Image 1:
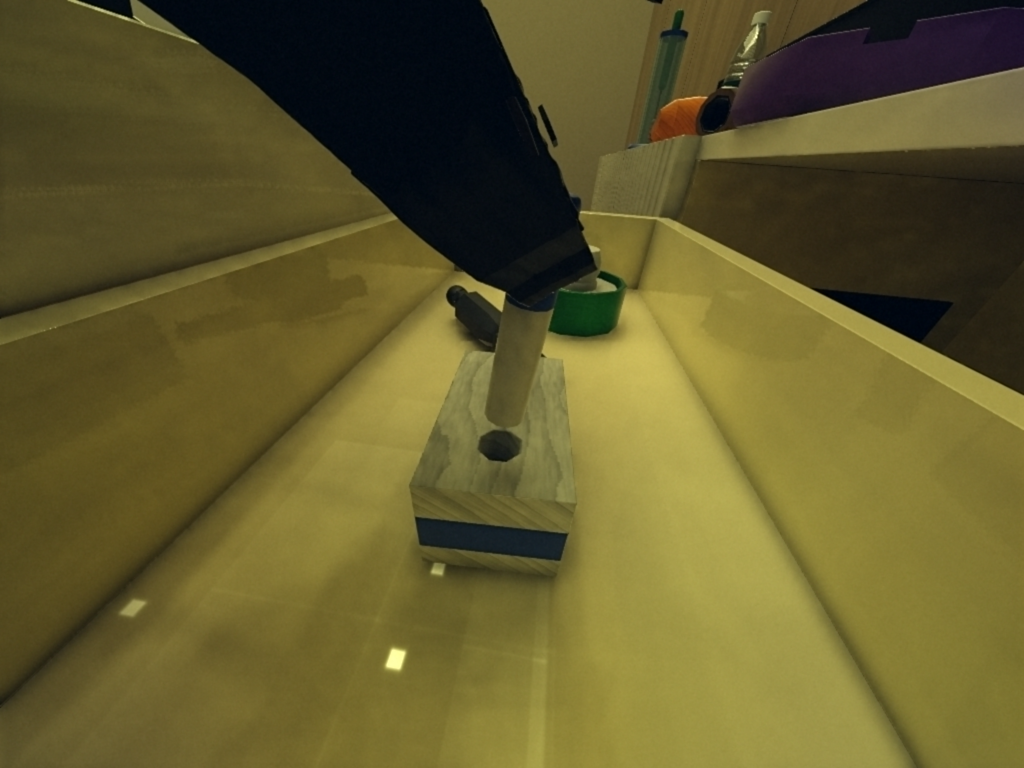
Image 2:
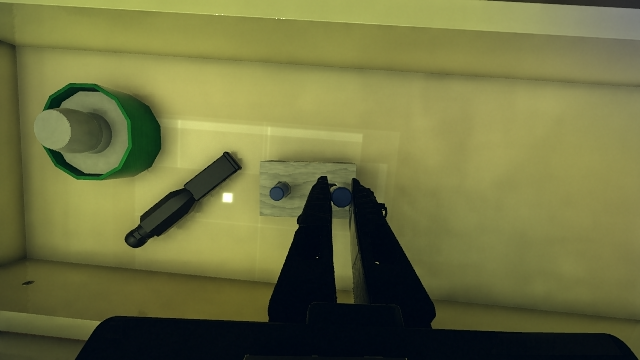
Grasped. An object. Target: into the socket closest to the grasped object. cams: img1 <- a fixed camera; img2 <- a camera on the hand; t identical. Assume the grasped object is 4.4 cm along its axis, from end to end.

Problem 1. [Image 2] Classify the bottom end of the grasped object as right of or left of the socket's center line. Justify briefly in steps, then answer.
Leading end at [336, 193], socket at [331, 191]
Gap along the axis ≈ 11.7 mm
Pushed straight in, it lands at [335, 190]
Its miss has a component of 4.0 px right
Scale that way ≈ 1.56 px/mm
Offset = 4.0 / 1.56 = 2.6 mm
=> right
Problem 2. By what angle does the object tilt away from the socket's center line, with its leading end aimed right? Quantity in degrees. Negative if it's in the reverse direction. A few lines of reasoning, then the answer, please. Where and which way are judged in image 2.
Leading end at [336, 193]
30 mm back along its center line: [339, 195]
If it were straight, that would be at [337, 203]
The difference has a component of 1.9 px right
At about 2.15 px/mm, that's 1.9 / 2.15 = 0.9 mm
Its back end leans asin(0.9 / 30) = 2° that way, so its leading end points left
=> -2
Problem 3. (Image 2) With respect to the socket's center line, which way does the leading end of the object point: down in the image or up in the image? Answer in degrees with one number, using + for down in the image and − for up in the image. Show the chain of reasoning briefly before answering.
Leading end at [336, 193]
30 mm back along its center line: [339, 195]
If it were straight, that would be at [337, 203]
The difference has a component of 7.7 px up in the image
At about 2.12 px/mm, that's 7.7 / 2.12 = 3.6 mm
Its back end leans asin(3.6 / 30) = 7° that way, so its leading end points down in the image
=> 7
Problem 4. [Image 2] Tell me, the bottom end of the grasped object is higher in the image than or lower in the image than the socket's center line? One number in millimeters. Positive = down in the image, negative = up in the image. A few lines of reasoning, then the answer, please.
Leading end at [336, 193], socket at [331, 191]
Gap along the axis ≈ 11.7 mm
Pushed straight in, it lands at [335, 190]
Its miss has a component of 0.9 px up in the image
Scale that way ≈ 1.54 px/mm
Offset = 0.9 / 1.54 = 0.6 mm
=> -0.6
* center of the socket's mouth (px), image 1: [499, 444]
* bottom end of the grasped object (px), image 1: [503, 414]
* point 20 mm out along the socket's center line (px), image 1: [503, 377]
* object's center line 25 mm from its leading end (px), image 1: [527, 311]
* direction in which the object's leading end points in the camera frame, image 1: [-0.18, 0.79, 0.58]
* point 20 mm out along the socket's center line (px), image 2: [331, 196]
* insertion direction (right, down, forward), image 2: [0.05, -0.10, 0.99]
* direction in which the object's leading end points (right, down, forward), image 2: [0.02, 0.02, 1.00]
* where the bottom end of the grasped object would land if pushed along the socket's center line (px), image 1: [501, 452]
